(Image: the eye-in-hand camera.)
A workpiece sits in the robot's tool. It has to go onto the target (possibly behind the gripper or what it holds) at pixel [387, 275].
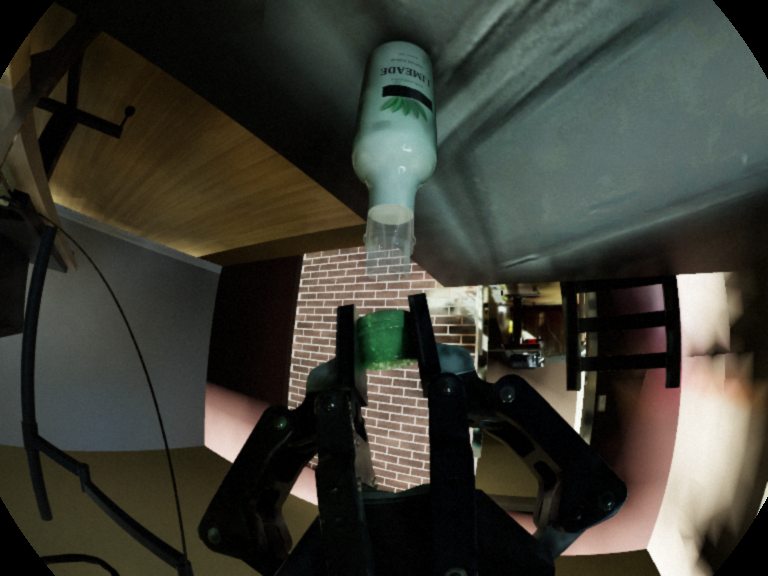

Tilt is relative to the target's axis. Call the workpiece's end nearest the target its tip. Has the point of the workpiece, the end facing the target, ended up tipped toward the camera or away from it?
Away from it

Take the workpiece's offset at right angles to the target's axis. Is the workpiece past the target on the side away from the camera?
No

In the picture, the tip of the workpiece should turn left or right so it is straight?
right
